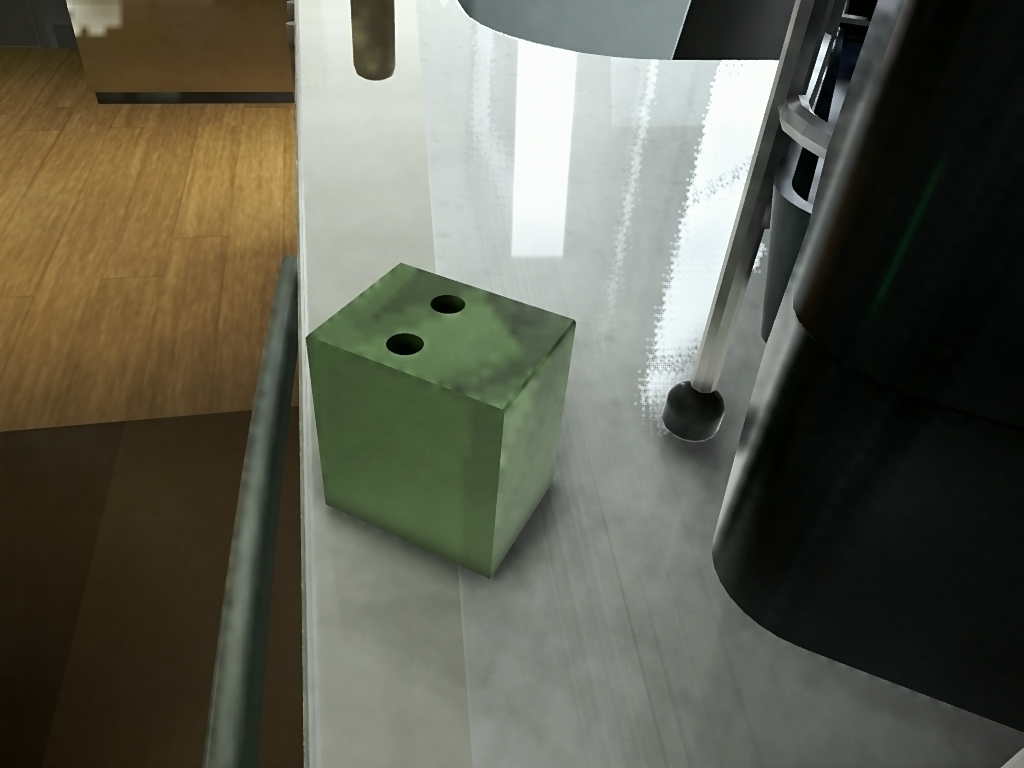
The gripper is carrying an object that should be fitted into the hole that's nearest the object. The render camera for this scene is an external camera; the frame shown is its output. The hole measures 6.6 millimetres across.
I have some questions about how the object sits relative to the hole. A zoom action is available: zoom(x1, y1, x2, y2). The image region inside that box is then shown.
zoom(150, 0, 550, 400)
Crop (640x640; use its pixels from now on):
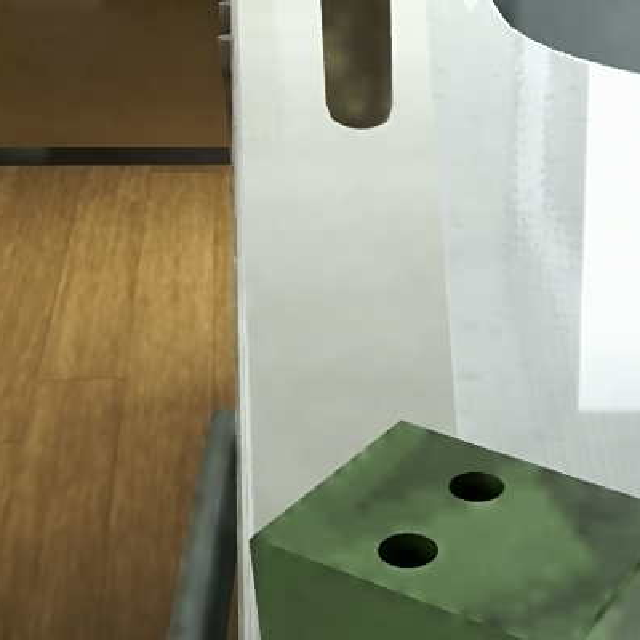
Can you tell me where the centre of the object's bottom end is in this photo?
[360, 122]
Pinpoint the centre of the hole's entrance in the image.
[408, 550]
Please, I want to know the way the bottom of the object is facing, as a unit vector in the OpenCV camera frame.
[-0.08, 0.77, 0.63]
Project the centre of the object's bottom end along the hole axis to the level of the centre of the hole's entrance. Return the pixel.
[376, 541]
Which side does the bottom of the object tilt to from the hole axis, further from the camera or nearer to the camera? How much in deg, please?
0°
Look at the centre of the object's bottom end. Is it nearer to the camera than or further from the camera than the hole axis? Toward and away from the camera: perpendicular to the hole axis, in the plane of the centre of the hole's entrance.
Further
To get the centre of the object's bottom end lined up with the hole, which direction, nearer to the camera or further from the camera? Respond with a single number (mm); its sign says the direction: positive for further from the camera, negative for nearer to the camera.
-1.9
